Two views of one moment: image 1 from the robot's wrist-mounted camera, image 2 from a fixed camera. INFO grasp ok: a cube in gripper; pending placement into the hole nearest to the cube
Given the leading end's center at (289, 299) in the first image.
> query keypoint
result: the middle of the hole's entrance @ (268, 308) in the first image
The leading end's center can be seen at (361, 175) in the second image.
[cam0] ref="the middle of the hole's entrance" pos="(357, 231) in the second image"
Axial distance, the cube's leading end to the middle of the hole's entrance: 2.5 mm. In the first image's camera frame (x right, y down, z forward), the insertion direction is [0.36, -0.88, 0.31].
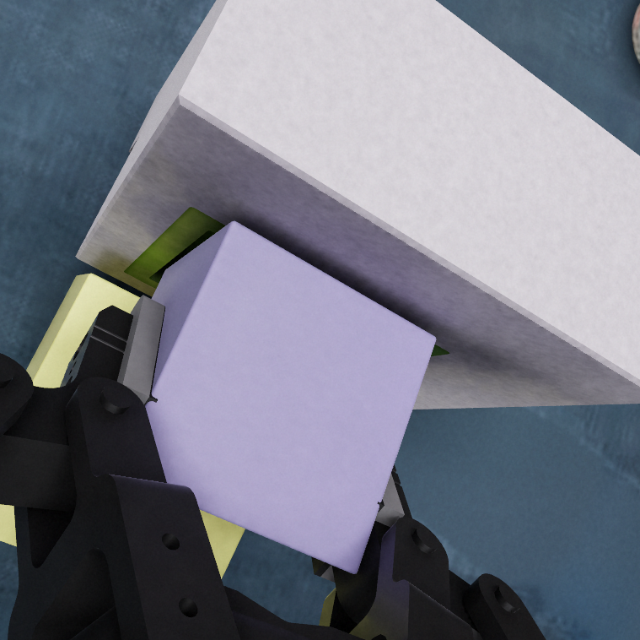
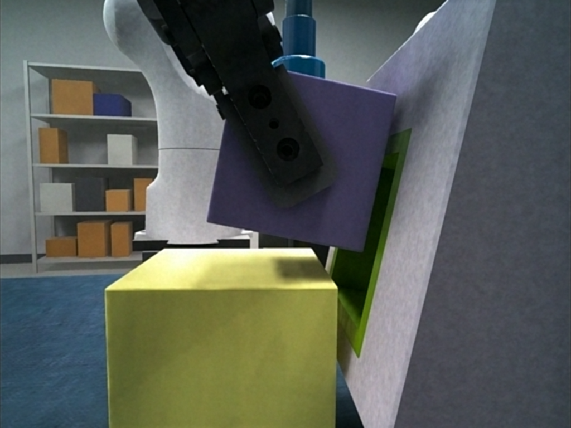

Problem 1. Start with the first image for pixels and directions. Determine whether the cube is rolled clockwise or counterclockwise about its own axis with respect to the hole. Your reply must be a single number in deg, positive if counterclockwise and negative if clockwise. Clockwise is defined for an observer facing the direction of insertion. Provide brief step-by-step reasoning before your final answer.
Across its leading end, its midline runs from (194, 247) to (375, 347)
Matched to the hole, that would run from (194, 247) to (375, 347)
So it's rolled about 0°
Answer: 0

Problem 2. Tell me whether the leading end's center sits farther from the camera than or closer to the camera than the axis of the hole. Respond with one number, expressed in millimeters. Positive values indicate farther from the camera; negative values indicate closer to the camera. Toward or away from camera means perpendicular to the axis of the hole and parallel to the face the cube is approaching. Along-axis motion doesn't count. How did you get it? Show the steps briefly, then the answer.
The first image: leading end at (289, 299), hole at (268, 308)
The second image: leading end at (361, 175), hole at (357, 231)
Let g be the gap along the axis, d the offset away from the first image's camera, and s the offset to the right in the first image
s ≈ 3.9 mm
In the first image it looks -3.6 mm out along the axis: 0.95 g + 0.3 d = -3.6
In the second image it looks -20.5 mm across the axis (down is positive): 0.97 d - 0.24 s = -20.5
Solving: g = 2.6 mm, d = -20.2 mm
Answer: -20.2

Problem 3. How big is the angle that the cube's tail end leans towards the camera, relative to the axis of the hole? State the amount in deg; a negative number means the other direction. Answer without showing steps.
0

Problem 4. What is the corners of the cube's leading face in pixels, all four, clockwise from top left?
(165, 268), (233, 218), (438, 337), (327, 355)

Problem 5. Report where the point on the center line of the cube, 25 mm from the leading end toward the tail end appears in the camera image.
(247, 399)

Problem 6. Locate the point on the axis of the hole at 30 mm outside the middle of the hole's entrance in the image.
(223, 415)

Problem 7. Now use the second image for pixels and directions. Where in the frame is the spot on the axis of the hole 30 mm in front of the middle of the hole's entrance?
(278, 214)

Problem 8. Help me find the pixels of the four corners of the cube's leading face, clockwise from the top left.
(360, 119), (398, 94), (363, 253), (336, 232)

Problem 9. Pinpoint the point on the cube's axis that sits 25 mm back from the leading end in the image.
(296, 162)

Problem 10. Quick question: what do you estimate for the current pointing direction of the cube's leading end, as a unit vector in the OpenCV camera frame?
[0.98, 0.19, 0.06]

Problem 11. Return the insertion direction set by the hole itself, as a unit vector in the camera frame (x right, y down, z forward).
[0.98, 0.20, 0.06]

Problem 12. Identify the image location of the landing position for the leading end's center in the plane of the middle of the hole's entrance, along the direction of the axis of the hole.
(368, 177)

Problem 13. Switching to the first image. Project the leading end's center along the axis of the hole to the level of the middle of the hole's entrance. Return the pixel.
(293, 290)

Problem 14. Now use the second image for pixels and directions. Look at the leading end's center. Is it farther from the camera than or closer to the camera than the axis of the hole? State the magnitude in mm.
2.6 mm farther
